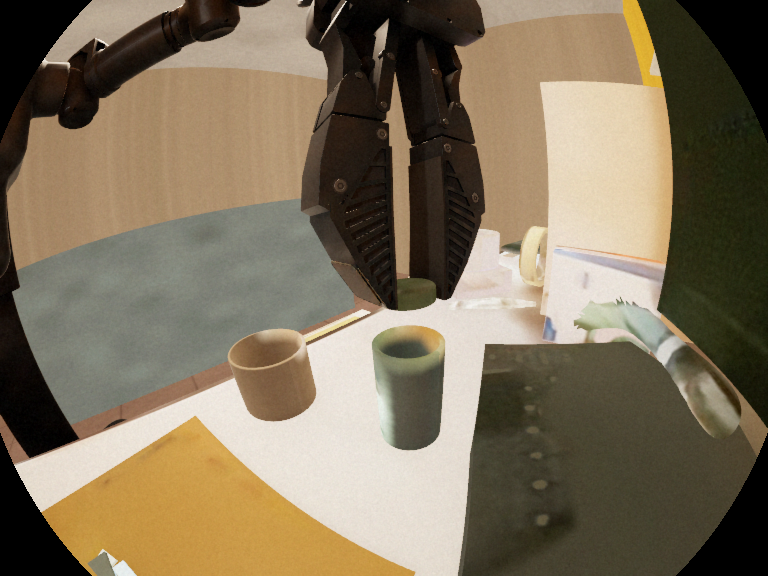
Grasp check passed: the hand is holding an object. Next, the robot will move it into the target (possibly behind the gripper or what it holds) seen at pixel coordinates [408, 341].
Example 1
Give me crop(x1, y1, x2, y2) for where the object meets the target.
crop(330, 260, 480, 410)
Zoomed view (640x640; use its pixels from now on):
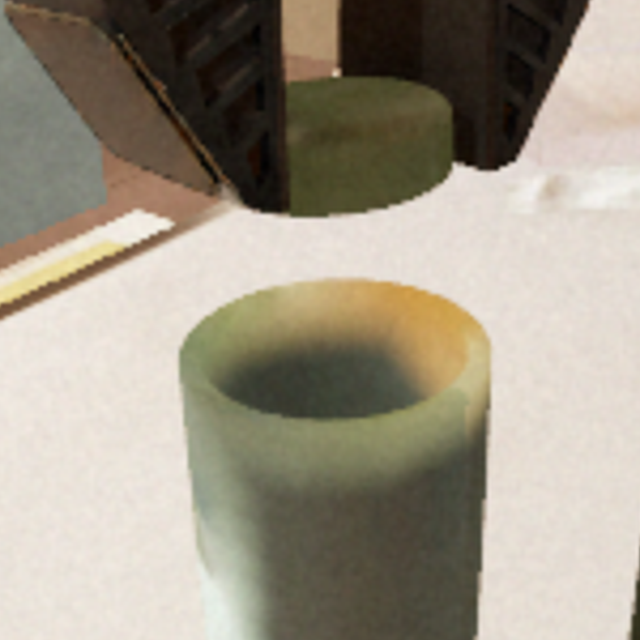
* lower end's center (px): (331, 172)
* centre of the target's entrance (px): (334, 346)
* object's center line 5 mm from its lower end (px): (328, 127)
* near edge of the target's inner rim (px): (336, 420)
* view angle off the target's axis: 60.5°
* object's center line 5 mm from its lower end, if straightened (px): (330, 127)
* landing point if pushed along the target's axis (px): (338, 380)
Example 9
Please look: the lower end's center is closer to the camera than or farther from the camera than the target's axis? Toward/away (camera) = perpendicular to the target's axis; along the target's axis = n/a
closer
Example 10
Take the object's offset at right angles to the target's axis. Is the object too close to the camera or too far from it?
Too close
